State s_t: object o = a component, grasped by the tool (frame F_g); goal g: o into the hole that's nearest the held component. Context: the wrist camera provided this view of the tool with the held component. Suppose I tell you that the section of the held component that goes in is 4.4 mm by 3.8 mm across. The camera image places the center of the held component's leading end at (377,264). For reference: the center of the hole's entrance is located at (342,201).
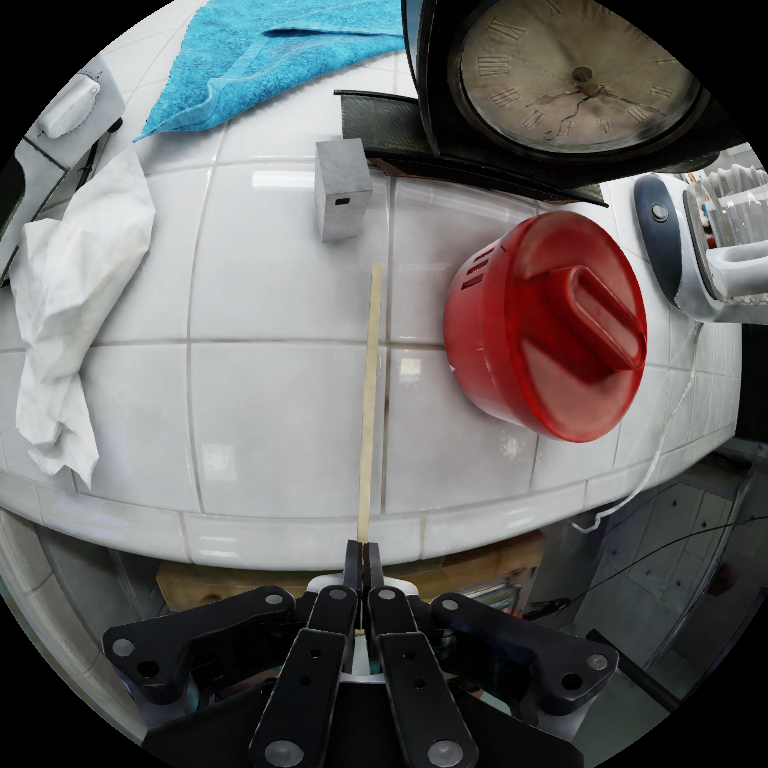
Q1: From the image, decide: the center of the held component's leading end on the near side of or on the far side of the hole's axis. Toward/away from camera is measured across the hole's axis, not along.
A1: far side

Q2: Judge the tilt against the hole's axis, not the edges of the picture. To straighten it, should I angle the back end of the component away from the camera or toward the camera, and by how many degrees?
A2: Away from the camera, 7 degrees

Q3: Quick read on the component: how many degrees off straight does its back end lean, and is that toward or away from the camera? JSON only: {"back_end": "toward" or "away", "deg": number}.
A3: {"back_end": "toward", "deg": 7}

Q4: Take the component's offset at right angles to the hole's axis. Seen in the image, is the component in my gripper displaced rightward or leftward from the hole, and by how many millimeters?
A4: Rightward, 9 mm

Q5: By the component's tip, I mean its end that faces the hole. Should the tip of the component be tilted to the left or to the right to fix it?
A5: The tip should be tilted to the left.

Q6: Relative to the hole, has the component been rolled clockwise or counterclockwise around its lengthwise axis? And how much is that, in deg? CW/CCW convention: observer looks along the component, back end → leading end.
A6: Unclear from this view: probably between 9° clockwise and 34° counterclockwise. A closer look or another angle would help.

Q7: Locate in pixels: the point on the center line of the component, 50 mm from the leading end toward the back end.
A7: (370,386)

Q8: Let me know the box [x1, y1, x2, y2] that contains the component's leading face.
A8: [372, 262, 383, 266]

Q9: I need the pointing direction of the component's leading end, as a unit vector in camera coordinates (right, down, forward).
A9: [0.06, -1.00, -0.02]

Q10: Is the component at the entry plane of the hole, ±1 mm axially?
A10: no

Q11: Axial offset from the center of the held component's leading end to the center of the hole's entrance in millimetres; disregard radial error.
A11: 29 mm

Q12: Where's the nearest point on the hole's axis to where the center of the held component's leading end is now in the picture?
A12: (355,264)

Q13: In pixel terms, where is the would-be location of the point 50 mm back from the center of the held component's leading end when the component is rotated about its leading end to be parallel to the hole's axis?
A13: (402,383)

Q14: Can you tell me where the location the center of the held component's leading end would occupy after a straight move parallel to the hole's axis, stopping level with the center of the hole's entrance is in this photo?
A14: (364,204)
